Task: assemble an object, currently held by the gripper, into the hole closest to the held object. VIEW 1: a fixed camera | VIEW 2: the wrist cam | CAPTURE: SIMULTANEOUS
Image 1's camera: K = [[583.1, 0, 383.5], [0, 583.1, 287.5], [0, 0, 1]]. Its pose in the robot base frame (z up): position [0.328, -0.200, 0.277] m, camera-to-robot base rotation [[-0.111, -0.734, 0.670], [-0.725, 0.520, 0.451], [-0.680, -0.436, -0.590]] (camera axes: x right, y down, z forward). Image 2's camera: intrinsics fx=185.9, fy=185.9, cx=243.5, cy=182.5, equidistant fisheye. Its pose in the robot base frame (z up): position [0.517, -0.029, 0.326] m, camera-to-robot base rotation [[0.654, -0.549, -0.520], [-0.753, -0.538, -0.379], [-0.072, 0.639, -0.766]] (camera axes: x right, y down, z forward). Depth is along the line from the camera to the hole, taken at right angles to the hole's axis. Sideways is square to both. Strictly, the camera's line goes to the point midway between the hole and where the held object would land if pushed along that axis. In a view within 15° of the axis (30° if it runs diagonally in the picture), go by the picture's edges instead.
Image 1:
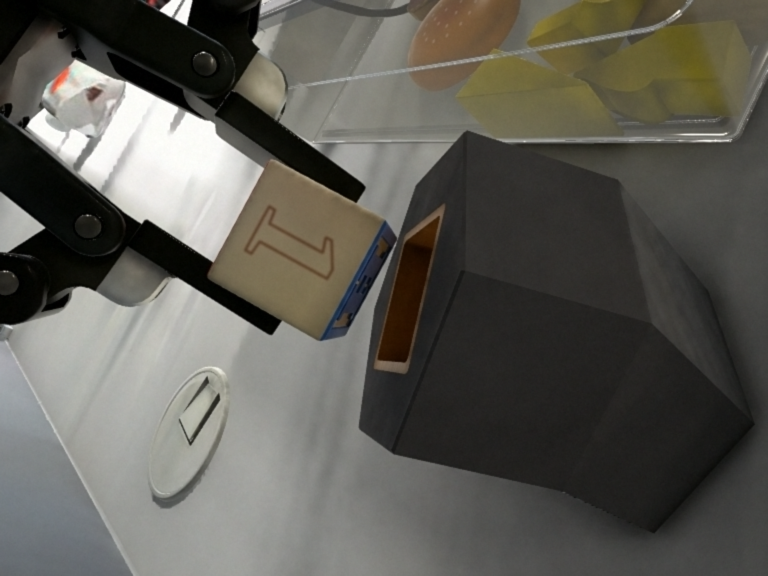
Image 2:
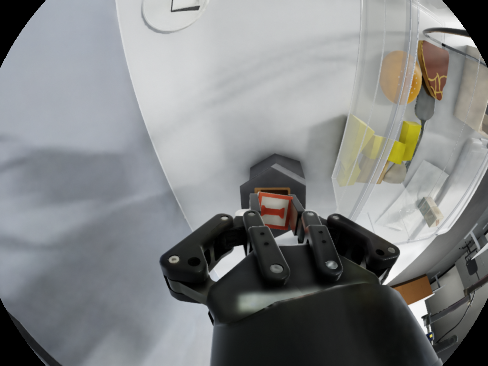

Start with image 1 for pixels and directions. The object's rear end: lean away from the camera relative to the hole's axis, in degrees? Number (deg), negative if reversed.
17
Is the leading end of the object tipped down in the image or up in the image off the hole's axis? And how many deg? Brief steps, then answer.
Leading end at (364, 285)
30 mm back along its center line: (258, 227)
If it were straight, that would be at (240, 251)
The difference has a component of 28.5 px up in the image
At about 4.17 px/mm, that's 28.5 / 4.17 = 6.8 mm
Its rear end leans asin(6.8 / 30) = 13° that way, so its leading end points down in the image
Answer: down, 13 degrees
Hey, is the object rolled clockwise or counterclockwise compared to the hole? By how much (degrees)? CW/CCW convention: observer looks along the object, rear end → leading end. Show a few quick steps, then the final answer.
Across its leading end, its midline runs from (333, 340) to (394, 229)
Matched to the hole, that would run from (332, 340) to (394, 231)
So it's rolled about 10° clockwise
Answer: clockwise, 10 degrees
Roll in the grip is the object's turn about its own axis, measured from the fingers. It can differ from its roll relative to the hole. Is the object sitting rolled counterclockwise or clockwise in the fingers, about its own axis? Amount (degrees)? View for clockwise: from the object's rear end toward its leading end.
clockwise, 7 degrees
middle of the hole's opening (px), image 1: (405, 294)
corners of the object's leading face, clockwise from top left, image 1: (388, 218), (399, 237), (344, 338), (320, 343)
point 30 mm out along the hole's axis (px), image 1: (285, 261)
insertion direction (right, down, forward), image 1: [0.95, 0.26, 0.17]
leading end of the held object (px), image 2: (270, 208)
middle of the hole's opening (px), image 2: (272, 204)
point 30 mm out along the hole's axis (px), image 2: (267, 214)
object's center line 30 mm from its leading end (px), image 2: (273, 210)
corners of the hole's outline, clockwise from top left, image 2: (256, 189), (287, 189), (288, 219), (257, 218)
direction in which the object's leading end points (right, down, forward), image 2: [0.04, 0.06, 1.00]
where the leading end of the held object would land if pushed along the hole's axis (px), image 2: (271, 205)
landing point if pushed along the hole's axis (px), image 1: (405, 296)
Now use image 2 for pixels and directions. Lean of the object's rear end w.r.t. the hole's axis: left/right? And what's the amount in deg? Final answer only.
right, 7 degrees
